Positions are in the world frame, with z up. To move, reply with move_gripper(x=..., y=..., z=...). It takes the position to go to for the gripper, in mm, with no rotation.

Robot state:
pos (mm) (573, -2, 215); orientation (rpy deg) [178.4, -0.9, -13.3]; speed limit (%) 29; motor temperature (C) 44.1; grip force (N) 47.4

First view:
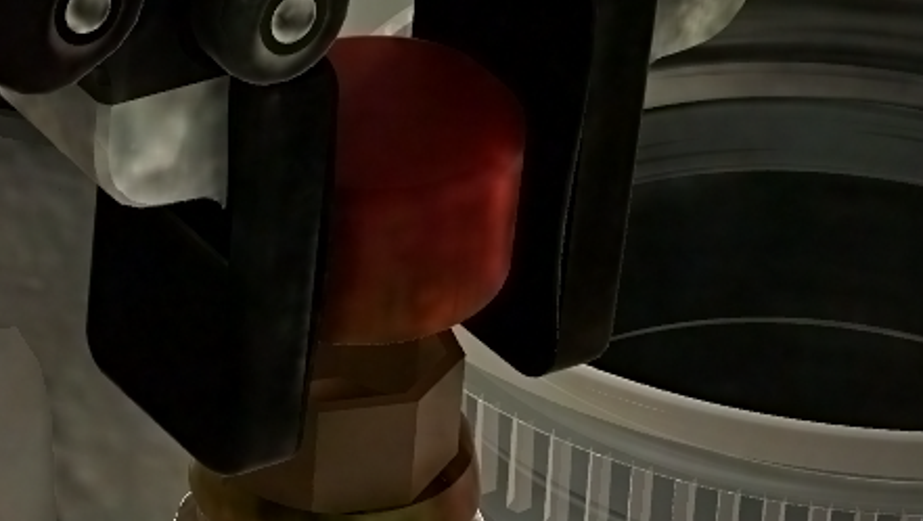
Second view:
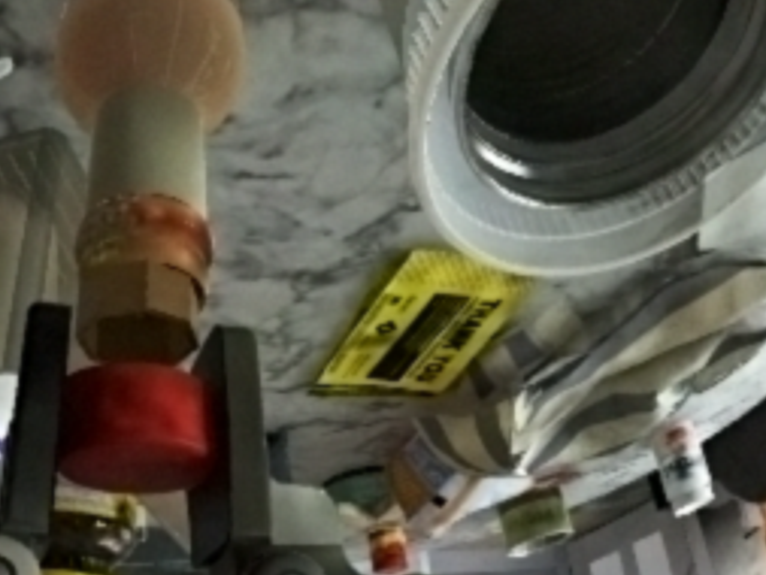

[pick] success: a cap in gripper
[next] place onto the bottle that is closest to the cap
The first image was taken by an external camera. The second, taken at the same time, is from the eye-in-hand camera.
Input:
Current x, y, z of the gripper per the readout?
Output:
(573, -2, 215)

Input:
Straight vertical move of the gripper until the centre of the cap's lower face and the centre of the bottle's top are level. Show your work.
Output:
Now at (573, -2, 215)
Move by (0, 0, -9)
x: 573 + 0 = 573
y: -2 + 0 = -2
z: 215 - 9 = 206
Answer: move_gripper(x=573, y=-2, z=206)
